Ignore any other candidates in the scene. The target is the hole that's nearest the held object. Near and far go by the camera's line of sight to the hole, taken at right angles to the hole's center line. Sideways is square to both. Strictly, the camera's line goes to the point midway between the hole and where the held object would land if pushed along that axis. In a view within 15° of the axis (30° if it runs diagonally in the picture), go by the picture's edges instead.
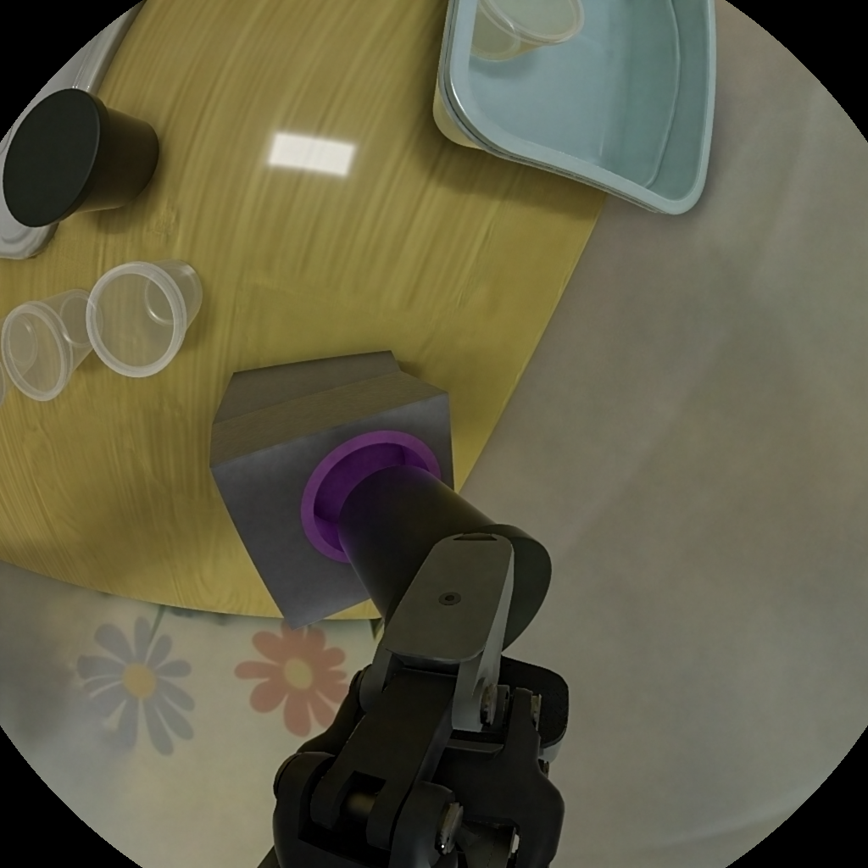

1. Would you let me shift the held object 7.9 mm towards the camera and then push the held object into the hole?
Not yet. Tilt the held object's tail end 5 deg away from the camera, pivoting on its leading end. Then make that move, and push it straight in.

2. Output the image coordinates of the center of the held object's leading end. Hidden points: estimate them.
(392, 517)

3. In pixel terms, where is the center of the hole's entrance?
(376, 502)

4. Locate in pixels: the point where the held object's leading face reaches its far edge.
(419, 549)

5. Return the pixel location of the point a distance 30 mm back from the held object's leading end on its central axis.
(421, 550)

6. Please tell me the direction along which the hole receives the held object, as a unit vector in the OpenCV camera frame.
[-0.52, -0.35, 0.78]

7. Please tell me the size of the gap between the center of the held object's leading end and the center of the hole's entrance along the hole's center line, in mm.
6.7 mm

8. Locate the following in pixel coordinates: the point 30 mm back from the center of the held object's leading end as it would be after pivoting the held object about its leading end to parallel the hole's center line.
(424, 554)

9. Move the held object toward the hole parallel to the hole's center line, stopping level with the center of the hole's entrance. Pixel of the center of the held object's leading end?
(386, 510)
